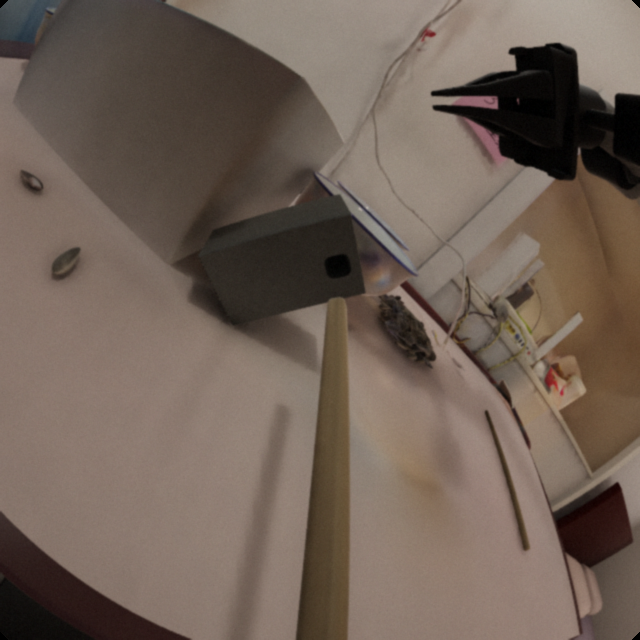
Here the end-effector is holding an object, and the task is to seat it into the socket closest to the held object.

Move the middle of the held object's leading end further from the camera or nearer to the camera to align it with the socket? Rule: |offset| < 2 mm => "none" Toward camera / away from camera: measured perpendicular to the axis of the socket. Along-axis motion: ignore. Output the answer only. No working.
Further
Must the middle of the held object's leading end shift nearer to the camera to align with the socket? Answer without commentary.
No
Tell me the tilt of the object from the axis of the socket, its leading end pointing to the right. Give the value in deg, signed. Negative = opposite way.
6
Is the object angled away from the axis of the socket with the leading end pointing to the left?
No
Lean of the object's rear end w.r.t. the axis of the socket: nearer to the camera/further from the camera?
Nearer
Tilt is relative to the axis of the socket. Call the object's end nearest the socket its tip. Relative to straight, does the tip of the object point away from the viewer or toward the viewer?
away
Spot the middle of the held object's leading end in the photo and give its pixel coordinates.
[337, 304]
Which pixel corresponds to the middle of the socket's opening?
[337, 266]
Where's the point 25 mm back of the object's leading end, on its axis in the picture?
[336, 342]
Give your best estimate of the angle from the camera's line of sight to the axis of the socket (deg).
29
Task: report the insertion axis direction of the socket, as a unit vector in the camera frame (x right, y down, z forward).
[-0.08, -0.62, 0.78]
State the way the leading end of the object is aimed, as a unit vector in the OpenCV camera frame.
[0.06, -0.50, 0.86]
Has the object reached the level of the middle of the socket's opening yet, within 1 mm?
No
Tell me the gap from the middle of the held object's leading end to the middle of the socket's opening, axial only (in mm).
32
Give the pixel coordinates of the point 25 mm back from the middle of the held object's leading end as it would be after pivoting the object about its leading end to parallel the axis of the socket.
[347, 351]
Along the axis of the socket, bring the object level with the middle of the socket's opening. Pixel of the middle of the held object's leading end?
[328, 264]
